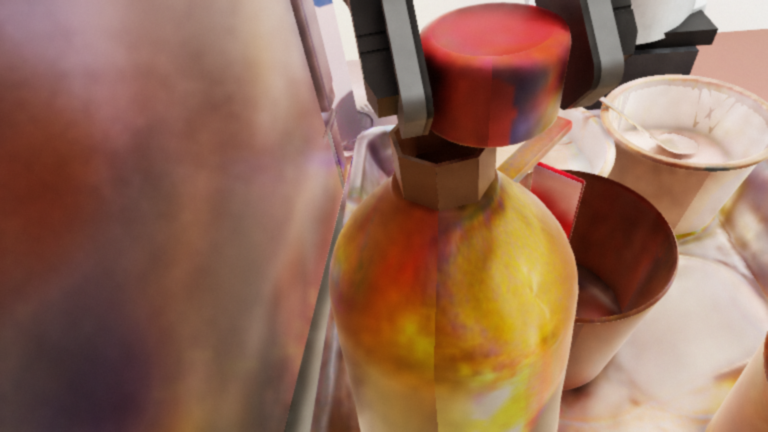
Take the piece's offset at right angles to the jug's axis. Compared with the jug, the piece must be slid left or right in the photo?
Left
